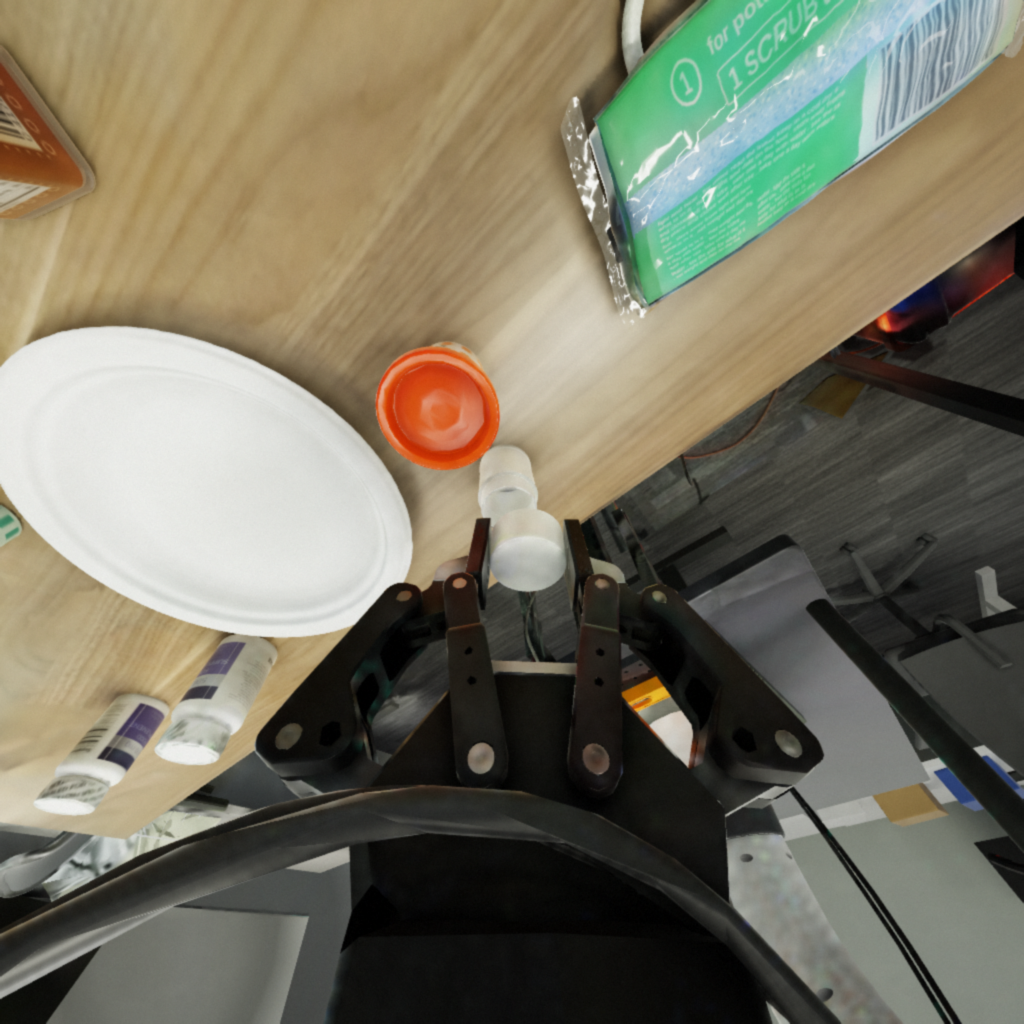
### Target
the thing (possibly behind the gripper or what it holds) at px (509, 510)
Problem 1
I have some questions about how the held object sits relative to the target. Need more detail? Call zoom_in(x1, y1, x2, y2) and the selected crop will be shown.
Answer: zoom_in(460, 430, 610, 580)
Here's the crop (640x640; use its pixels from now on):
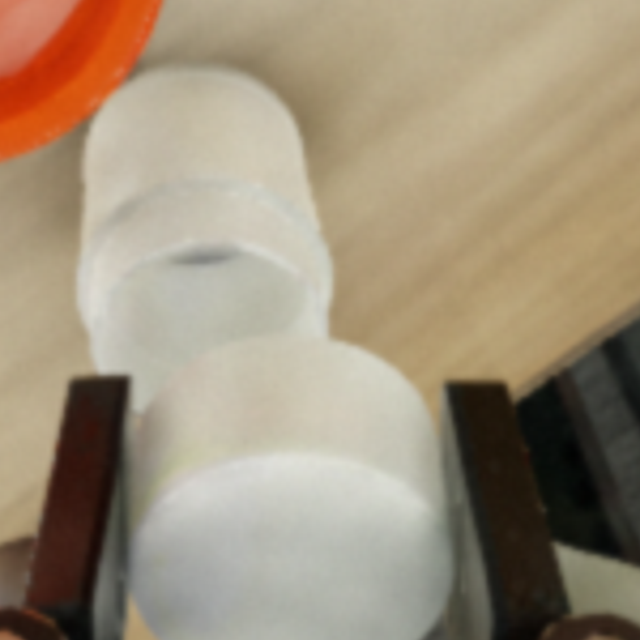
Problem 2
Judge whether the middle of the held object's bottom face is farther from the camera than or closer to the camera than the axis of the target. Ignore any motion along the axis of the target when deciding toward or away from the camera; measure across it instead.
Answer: Closer
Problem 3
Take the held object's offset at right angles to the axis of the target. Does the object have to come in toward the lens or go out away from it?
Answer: out
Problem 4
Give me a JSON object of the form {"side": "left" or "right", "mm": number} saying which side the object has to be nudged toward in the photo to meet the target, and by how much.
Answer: {"side": "left", "mm": 7.3}
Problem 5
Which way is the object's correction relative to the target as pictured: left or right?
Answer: Left
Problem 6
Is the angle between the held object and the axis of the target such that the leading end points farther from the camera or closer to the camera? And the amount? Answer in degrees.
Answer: 1° closer
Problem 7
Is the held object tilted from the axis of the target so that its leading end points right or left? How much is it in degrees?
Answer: 4° right
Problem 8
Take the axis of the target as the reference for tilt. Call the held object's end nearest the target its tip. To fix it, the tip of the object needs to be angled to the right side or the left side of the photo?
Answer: It needs to be angled to the left side.
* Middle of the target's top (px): [209, 342]
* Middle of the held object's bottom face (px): [285, 454]
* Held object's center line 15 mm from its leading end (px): [288, 551]
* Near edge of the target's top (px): [197, 239]
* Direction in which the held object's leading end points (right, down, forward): [0.01, -0.60, 0.80]
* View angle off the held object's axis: 41°
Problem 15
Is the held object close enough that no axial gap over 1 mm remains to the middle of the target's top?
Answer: No
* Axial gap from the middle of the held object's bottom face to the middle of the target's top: 26.3 mm
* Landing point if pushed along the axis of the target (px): [267, 318]
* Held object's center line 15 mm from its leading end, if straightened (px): [298, 549]
